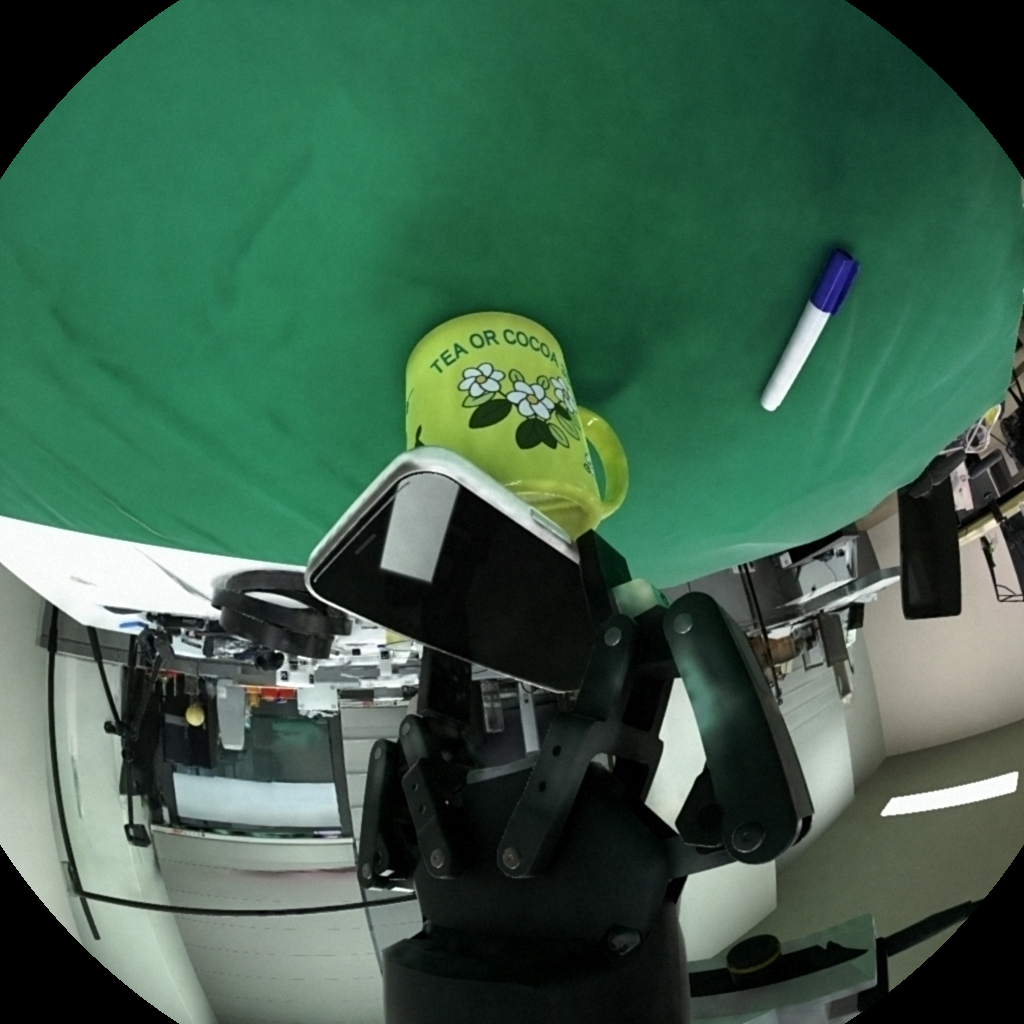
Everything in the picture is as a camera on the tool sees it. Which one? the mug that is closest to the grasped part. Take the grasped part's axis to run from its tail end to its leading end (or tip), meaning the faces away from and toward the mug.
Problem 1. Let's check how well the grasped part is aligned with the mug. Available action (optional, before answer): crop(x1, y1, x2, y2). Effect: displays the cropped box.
crop(280, 350, 720, 790)
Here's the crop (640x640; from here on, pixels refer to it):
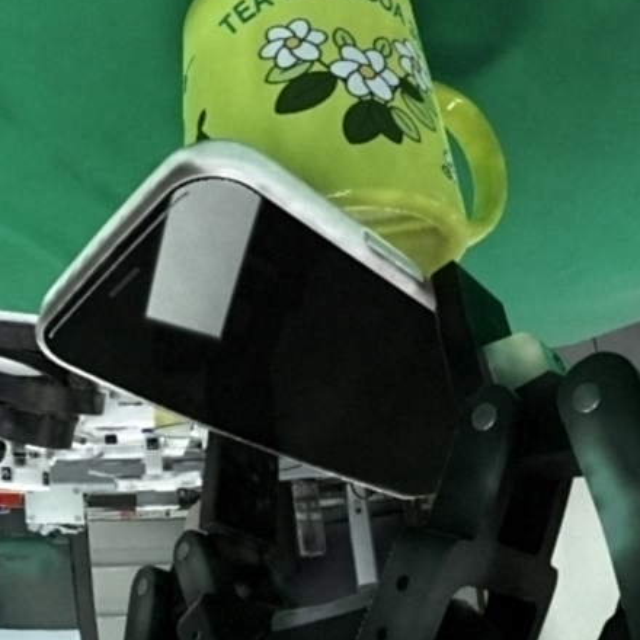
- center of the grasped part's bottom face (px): (325, 350)
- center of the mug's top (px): (330, 268)
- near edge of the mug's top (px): (323, 198)
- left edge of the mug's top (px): (191, 286)
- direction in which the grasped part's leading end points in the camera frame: [-0.08, -0.68, 0.72]
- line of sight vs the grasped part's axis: 54 deg
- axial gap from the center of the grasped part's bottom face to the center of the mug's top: 28.2 mm
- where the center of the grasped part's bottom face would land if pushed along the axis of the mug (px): (312, 249)
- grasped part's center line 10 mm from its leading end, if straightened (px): (330, 388)
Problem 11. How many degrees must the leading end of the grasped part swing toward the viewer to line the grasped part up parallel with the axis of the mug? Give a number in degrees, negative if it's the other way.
+20
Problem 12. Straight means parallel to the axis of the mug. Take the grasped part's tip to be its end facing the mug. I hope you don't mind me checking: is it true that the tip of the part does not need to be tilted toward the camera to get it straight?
No
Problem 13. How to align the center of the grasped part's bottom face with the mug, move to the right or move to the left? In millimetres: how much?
right, 4.4 mm
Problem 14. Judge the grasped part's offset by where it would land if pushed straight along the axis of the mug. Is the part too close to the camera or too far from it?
Too close
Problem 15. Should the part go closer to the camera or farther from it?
Farther
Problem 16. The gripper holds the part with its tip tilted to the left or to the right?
The tip is tilted to the right.
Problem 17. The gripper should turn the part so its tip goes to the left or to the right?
So the tip goes to the left.
